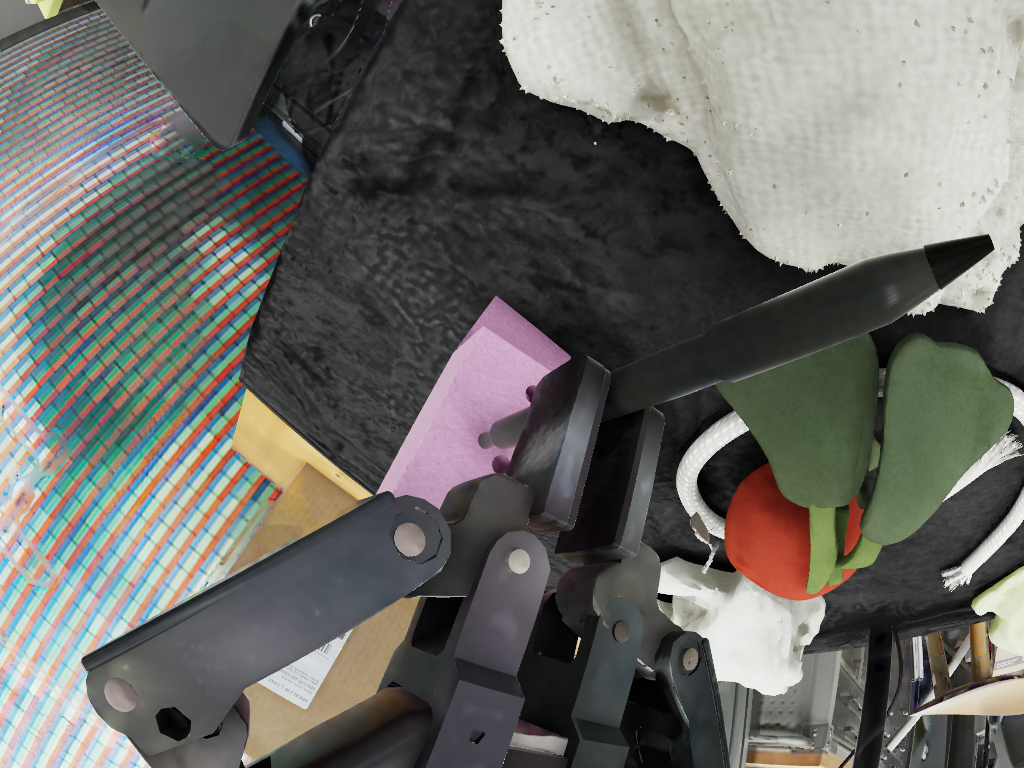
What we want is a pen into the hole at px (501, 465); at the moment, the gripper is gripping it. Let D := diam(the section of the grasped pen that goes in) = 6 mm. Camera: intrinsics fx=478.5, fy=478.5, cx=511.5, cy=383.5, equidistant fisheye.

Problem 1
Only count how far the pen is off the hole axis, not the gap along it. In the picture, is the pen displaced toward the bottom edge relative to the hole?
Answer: No
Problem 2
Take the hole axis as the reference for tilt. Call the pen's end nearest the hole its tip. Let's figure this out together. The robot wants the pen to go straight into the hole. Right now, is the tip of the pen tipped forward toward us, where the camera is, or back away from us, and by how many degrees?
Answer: Forward toward us, 4.1 degrees.
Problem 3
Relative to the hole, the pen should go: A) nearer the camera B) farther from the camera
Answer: B
